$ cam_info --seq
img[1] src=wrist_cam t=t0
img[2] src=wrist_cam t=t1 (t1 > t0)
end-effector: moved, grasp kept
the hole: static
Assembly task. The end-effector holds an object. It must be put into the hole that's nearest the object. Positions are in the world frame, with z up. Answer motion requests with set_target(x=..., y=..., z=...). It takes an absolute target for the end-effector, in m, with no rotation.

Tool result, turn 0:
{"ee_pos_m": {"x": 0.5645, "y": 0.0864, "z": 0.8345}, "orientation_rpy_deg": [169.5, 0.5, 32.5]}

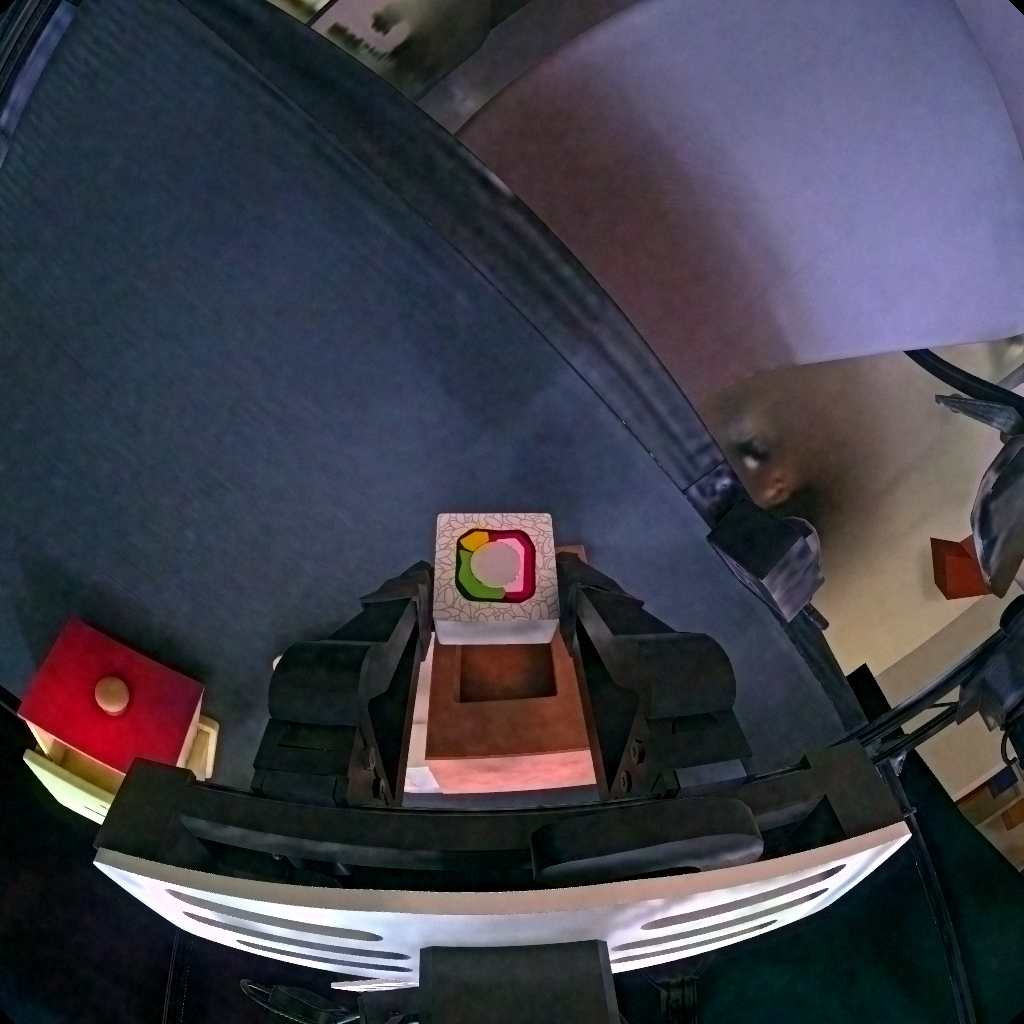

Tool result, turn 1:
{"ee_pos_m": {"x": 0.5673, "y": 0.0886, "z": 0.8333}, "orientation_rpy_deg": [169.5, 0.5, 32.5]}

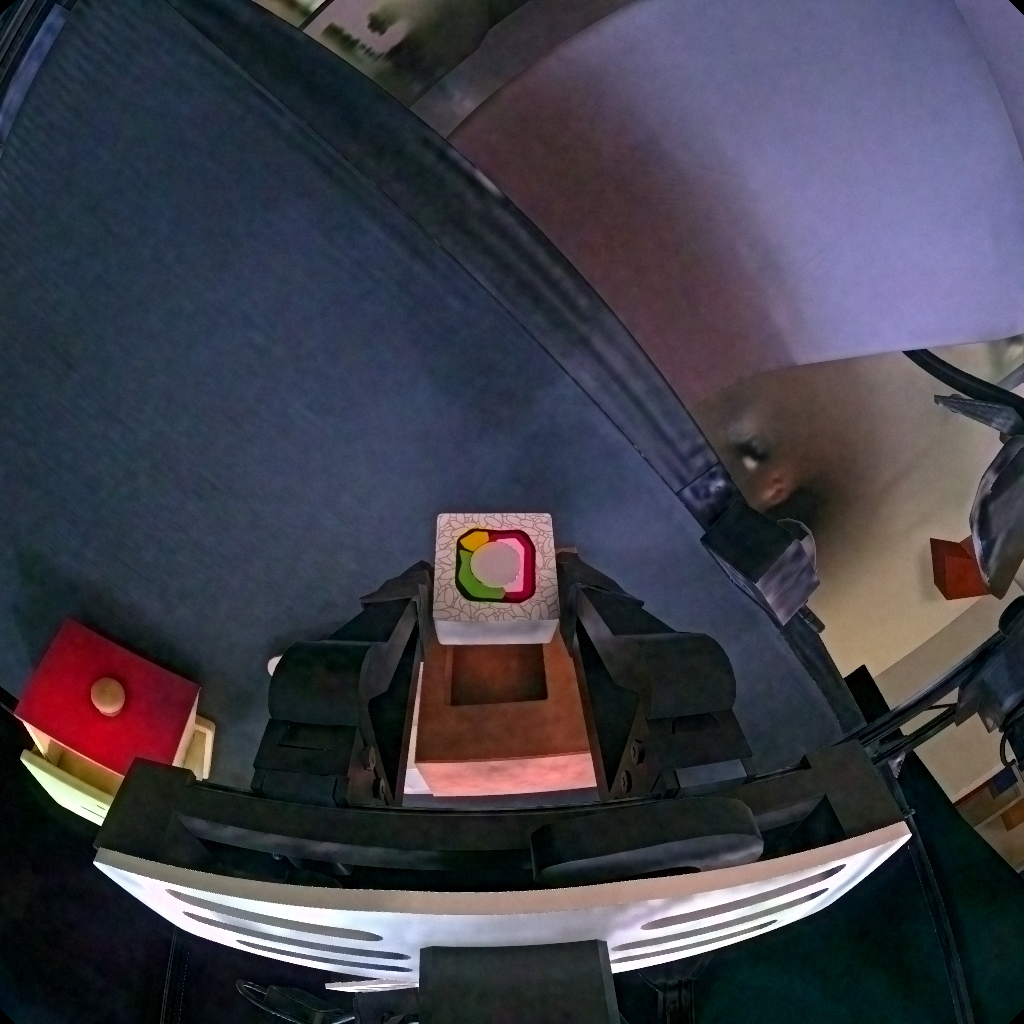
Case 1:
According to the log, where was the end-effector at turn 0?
{"x": 0.5645, "y": 0.0864, "z": 0.8345}
